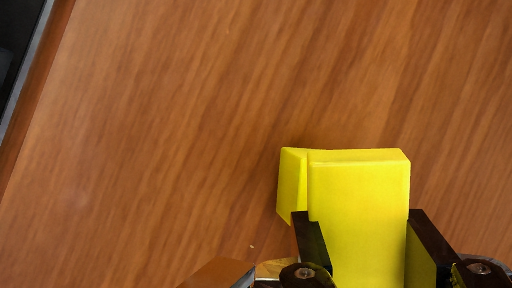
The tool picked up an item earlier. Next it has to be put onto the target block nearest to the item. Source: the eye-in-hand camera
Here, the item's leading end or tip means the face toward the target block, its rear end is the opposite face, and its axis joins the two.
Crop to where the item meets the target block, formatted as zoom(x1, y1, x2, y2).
zoom(210, 88, 410, 288)
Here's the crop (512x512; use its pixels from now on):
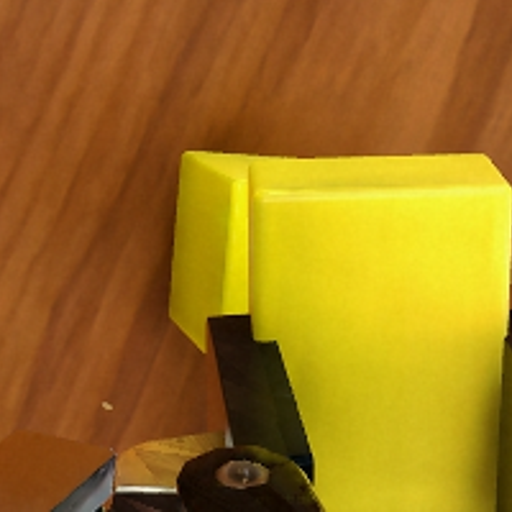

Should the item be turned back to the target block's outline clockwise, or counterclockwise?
clockwise

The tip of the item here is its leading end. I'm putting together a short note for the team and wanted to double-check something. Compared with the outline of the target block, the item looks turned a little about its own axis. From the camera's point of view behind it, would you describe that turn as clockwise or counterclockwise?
Counterclockwise

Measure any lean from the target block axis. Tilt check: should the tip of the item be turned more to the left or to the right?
left

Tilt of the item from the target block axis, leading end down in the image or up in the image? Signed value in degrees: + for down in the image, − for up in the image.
-6

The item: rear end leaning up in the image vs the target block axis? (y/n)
No

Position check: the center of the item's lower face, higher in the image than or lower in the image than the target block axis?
Lower

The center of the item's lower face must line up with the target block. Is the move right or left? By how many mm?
Right, 6.8 mm

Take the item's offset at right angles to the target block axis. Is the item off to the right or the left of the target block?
It's off to the left.

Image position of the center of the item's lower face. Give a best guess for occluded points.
(363, 388)

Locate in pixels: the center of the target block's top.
(316, 280)

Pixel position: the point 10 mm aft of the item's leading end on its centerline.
(378, 423)

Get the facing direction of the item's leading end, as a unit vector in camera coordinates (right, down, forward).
[-0.01, -0.24, 0.97]

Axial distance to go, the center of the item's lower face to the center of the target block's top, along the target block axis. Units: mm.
35.7 mm

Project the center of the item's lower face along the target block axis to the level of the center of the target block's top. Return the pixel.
(272, 314)
